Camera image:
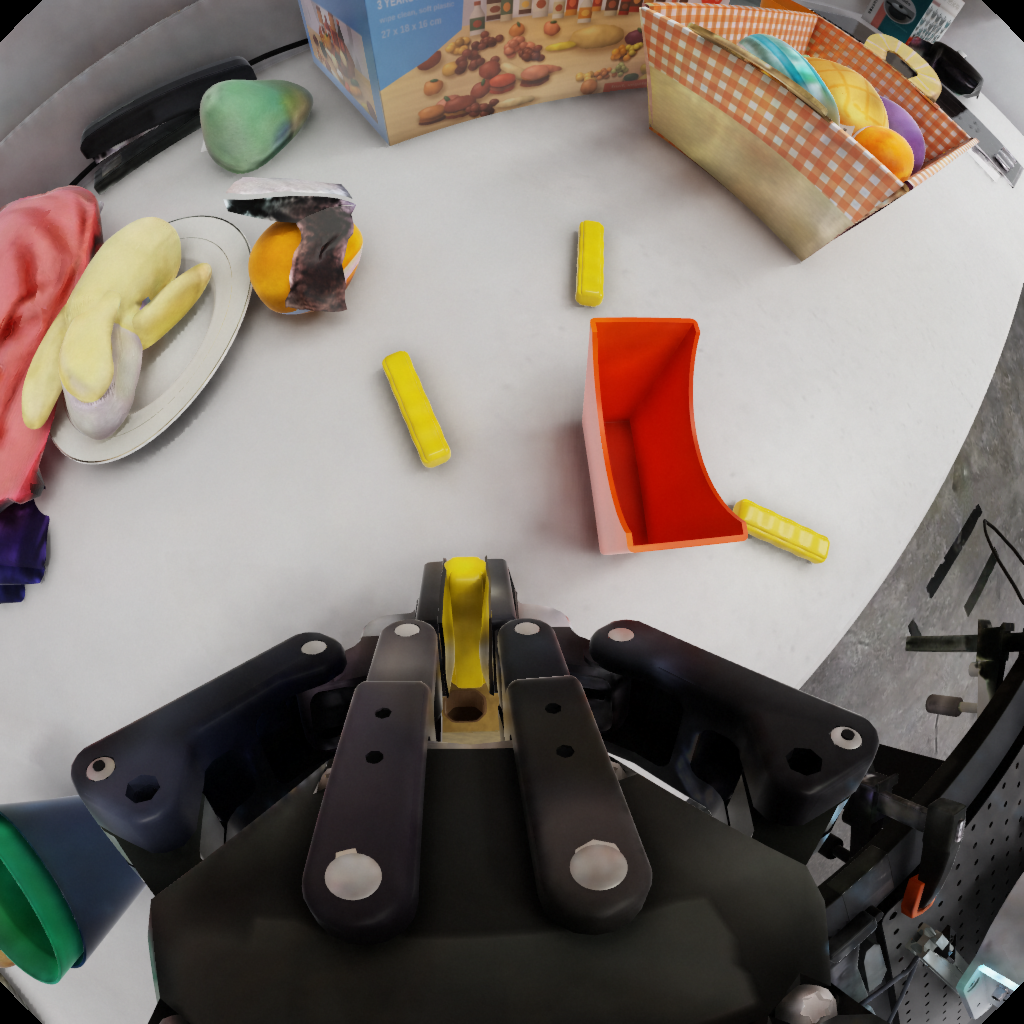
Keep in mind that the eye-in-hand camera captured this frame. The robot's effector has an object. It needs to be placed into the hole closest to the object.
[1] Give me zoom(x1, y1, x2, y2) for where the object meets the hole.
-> zoom(400, 580, 570, 750)
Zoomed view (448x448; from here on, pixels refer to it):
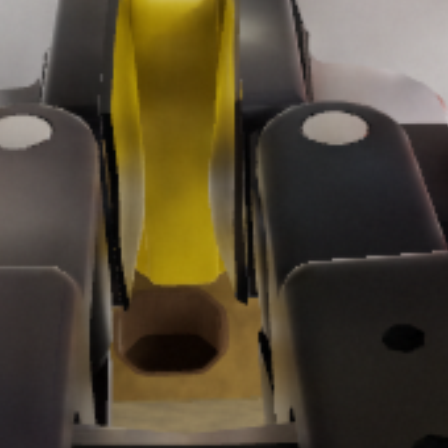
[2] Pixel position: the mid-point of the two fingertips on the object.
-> (174, 34)
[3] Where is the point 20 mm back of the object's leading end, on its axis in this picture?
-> (178, 165)
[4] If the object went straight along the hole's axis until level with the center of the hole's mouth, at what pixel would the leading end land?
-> (183, 270)
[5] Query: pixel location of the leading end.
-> (183, 260)
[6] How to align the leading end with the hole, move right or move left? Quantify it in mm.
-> left, 1.8 mm
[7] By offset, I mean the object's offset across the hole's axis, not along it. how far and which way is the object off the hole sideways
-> 1.8 mm right
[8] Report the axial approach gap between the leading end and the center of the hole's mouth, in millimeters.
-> 3.1 mm
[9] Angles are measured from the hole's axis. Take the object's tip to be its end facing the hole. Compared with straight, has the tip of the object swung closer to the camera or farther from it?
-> closer
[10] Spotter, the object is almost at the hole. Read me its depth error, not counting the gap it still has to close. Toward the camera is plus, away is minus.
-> -9.1 mm
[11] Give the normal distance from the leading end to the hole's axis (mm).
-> 9.3 mm
